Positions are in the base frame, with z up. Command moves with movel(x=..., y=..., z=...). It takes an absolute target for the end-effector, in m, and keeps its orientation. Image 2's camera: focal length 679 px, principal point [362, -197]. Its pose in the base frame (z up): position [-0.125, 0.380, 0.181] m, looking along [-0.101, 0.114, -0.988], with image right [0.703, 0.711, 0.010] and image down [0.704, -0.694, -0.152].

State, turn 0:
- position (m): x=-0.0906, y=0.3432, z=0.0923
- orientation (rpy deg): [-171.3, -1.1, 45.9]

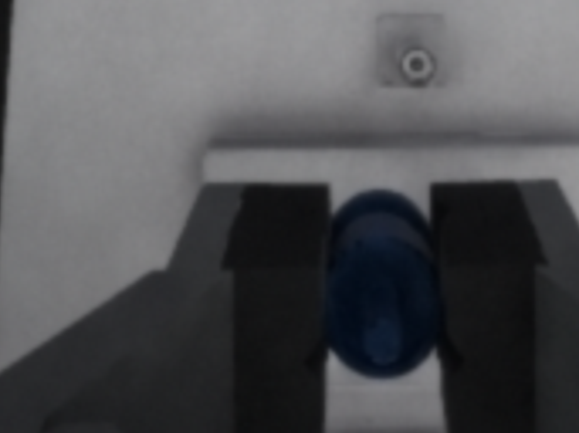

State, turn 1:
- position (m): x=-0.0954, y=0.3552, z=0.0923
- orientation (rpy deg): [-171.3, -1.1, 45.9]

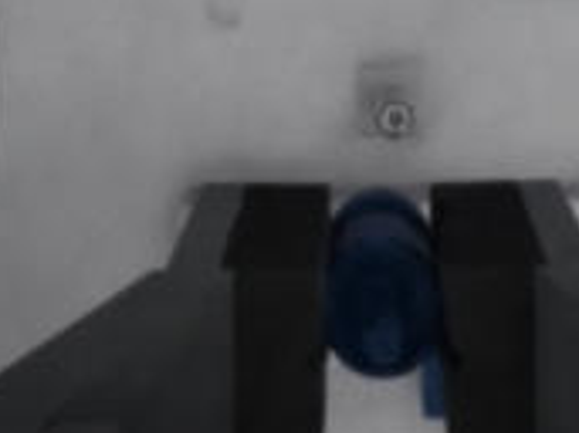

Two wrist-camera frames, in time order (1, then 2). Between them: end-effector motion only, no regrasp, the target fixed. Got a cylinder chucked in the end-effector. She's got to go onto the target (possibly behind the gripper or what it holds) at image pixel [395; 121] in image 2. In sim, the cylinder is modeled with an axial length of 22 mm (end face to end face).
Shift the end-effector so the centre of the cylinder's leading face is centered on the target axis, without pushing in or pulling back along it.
movel(x=-0.0876, y=0.3562, z=0.0923)

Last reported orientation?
[-171.3, -1.1, 45.9]
